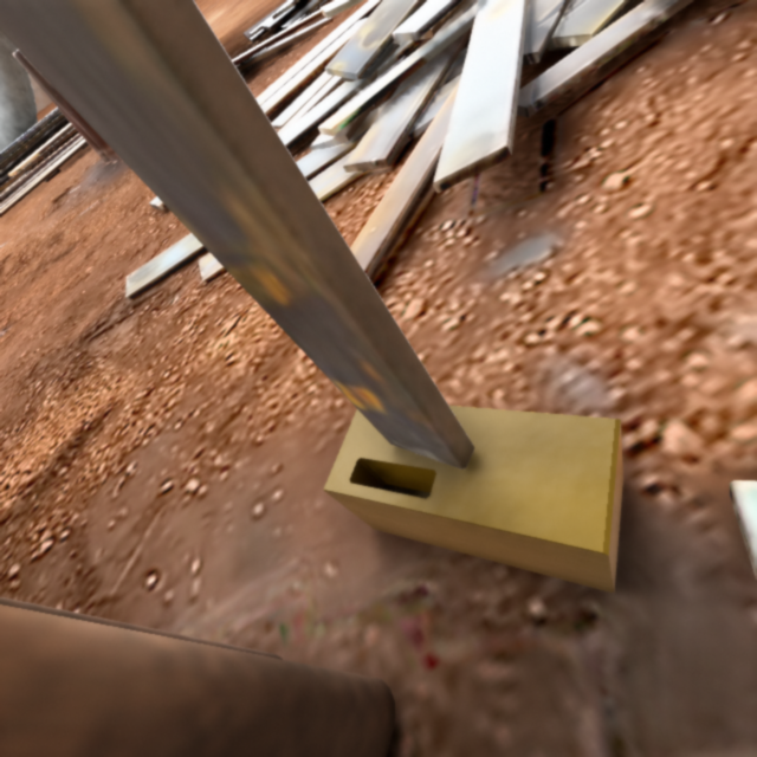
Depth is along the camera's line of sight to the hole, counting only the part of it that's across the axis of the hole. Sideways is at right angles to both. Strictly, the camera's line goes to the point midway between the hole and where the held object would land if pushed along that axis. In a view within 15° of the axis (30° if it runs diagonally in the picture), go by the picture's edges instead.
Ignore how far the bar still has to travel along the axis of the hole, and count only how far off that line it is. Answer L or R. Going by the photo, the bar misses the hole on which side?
R

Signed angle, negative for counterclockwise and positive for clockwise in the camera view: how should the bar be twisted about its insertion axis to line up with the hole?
-10°

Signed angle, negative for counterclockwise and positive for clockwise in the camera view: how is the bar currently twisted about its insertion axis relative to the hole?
10°

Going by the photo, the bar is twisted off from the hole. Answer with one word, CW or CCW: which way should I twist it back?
CCW

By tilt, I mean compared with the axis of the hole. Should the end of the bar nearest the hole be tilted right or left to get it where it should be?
left
